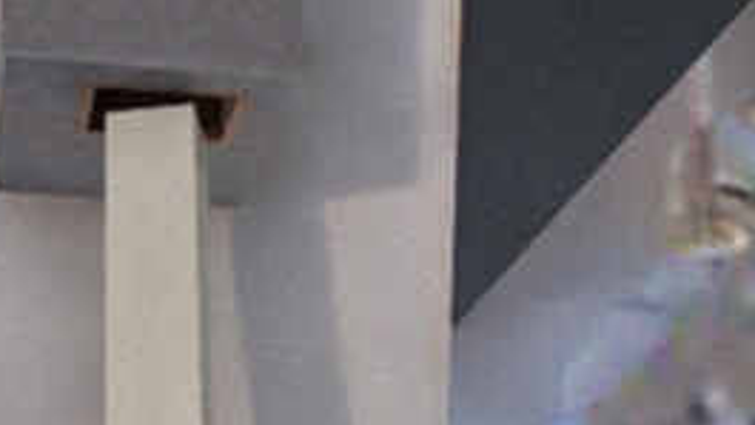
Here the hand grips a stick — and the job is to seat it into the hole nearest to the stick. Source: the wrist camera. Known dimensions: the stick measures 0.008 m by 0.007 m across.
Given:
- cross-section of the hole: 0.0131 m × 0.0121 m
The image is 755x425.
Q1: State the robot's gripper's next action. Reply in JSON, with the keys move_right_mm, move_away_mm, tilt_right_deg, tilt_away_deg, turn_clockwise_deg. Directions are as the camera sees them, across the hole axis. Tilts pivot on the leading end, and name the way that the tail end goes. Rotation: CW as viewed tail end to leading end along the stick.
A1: {"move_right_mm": 0.3, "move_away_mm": 5.1, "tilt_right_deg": -3, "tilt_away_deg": 14, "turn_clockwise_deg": 16}
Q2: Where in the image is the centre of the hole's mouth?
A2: (160, 114)
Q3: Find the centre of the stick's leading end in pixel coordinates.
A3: (156, 129)
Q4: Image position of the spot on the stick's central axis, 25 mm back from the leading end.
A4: (159, 374)
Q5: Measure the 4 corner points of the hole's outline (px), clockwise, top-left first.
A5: (95, 86), (238, 97), (221, 141), (86, 130)
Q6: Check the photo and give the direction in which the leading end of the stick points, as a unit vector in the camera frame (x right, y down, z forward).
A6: [-0.03, -0.90, 0.44]
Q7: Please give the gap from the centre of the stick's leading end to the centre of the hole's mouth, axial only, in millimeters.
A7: 3.3 mm
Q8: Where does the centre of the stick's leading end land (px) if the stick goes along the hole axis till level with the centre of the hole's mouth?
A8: (158, 95)
